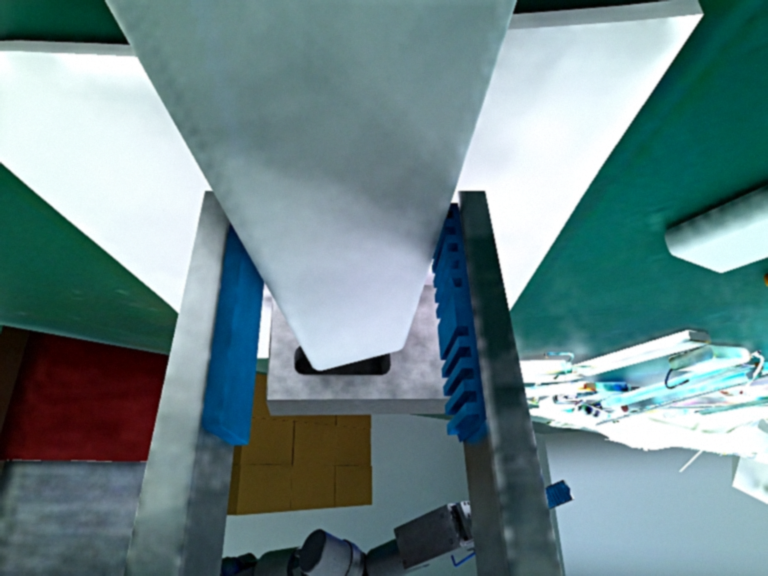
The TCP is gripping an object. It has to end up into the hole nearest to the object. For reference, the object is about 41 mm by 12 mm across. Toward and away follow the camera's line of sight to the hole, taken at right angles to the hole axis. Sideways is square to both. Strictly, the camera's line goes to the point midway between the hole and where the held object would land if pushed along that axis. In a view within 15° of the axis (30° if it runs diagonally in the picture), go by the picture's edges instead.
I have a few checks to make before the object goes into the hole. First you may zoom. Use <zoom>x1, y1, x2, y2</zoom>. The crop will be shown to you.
<zoom>220, 160, 590, 530</zoom>
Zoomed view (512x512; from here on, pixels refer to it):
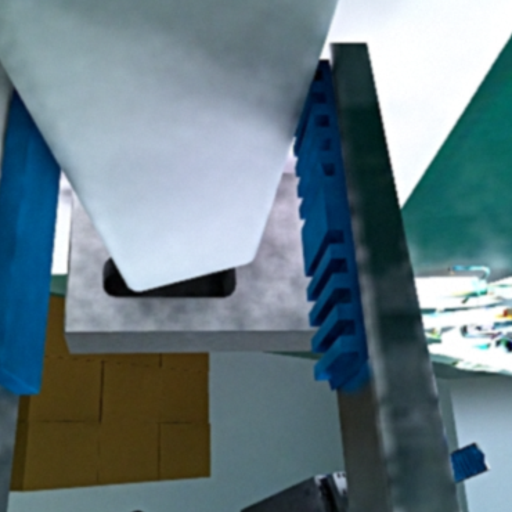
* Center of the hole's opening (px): x=170, y=276
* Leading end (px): x=189, y=258
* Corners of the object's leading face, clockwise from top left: x=120, y=256, x=248, y=224, x=259, y=260, x=128, y=294
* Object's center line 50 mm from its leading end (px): x=185, y=208
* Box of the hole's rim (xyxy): [101, 255, 236, 297]
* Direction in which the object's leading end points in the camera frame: [-0.04, 0.35, 0.93]
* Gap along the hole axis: 9 mm
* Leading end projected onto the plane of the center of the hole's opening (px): x=186, y=266
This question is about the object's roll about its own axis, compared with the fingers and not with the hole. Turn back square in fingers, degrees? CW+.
+13°
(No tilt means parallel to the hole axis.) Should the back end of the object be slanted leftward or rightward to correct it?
It should be slanted rightward.
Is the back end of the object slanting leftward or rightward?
It slants leftward.
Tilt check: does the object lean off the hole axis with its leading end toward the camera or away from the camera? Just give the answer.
Away
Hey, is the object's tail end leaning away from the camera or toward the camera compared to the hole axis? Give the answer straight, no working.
Toward
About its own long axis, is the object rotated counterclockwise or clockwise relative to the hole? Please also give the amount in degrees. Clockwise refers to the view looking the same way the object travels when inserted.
Counterclockwise, 13 deg
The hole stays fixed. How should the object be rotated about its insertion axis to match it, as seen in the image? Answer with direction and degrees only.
clockwise 13 degrees
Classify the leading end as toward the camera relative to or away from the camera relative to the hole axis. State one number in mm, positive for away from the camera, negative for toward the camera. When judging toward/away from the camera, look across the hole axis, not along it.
5
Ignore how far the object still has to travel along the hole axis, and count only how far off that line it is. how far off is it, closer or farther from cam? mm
farther, 5 mm
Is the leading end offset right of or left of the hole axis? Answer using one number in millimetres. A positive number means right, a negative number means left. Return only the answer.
3
